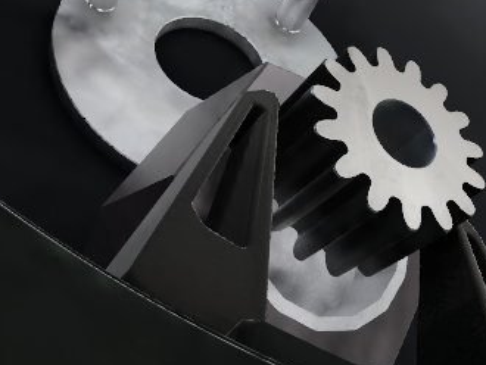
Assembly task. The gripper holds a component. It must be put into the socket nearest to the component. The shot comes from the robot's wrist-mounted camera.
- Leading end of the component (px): [334, 189]
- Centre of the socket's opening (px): [329, 218]
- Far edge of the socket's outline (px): [393, 195]
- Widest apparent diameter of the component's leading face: 190 px
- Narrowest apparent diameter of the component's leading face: 140 px
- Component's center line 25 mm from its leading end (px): [404, 133]
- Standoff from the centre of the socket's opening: 7.0 mm
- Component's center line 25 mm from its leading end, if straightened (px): [419, 157]
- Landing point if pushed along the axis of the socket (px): [313, 196]

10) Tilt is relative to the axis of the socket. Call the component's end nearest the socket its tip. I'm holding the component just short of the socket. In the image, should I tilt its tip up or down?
Up

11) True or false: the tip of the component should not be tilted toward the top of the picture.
False

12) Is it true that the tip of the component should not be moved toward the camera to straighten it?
No

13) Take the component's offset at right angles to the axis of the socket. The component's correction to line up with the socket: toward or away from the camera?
Away

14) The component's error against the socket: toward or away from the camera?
Toward

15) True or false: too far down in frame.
False
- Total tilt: 12.5°
